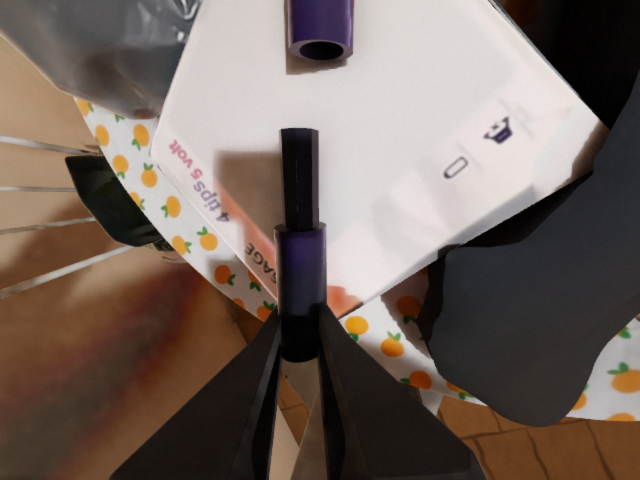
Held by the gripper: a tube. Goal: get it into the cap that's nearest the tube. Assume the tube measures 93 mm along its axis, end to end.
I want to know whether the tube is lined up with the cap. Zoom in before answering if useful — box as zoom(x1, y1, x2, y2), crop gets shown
zoom(120, 0, 430, 310)
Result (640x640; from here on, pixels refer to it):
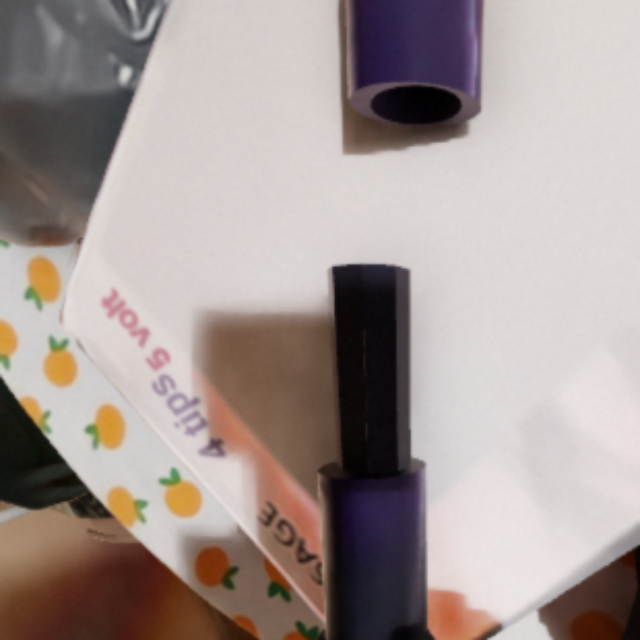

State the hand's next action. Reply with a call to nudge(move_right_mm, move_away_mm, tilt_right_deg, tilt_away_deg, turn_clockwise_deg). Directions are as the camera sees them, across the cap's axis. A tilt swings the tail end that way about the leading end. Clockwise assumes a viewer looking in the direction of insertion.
nudge(8.0, 4.6, 0, 2, 0)

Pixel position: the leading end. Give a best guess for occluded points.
(368, 269)

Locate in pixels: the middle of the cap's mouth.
(416, 105)

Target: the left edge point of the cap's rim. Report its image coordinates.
(369, 105)

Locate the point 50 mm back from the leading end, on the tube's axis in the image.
(375, 546)

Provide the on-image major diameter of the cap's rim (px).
91 px

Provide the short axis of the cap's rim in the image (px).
40 px

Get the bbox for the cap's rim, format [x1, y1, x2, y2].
[370, 84, 461, 124]

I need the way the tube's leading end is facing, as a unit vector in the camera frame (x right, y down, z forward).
[0.00, -0.95, -0.31]

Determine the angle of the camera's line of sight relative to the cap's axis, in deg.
70 degrees

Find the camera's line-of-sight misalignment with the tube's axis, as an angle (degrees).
83 degrees

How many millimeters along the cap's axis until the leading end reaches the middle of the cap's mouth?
24.0 mm

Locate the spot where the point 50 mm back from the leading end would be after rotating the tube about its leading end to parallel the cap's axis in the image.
(376, 542)

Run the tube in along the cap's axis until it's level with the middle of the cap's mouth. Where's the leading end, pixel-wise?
(363, 91)
